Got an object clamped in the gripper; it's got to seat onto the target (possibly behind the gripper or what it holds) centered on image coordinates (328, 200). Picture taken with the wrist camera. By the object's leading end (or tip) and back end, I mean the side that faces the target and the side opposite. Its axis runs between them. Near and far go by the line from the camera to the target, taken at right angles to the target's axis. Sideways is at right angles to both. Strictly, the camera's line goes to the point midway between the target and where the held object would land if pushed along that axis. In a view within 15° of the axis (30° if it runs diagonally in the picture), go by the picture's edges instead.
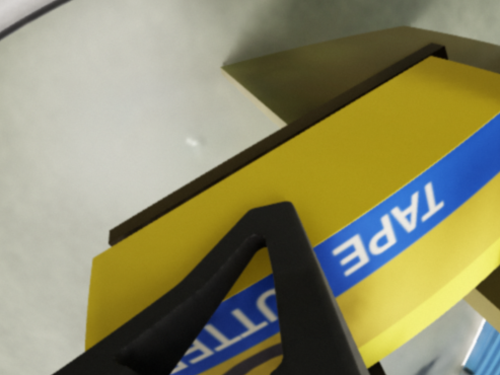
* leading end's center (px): (308, 224)
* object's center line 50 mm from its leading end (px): (366, 297)
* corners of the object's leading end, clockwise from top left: (92, 258), (430, 55), (455, 187), (201, 352)
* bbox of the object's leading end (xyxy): [92, 55, 455, 352]
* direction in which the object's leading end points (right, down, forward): [-0.37, -0.35, 0.86]
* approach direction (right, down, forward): [-0.38, -0.37, 0.85]
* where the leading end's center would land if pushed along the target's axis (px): (299, 212)
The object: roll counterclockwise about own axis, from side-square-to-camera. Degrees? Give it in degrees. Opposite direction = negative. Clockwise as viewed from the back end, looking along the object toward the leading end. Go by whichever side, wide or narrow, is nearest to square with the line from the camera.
-7
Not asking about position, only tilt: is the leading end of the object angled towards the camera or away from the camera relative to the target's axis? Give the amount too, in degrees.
away, 2°
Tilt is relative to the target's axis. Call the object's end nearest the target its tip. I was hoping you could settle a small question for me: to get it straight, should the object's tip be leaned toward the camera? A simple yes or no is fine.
Yes
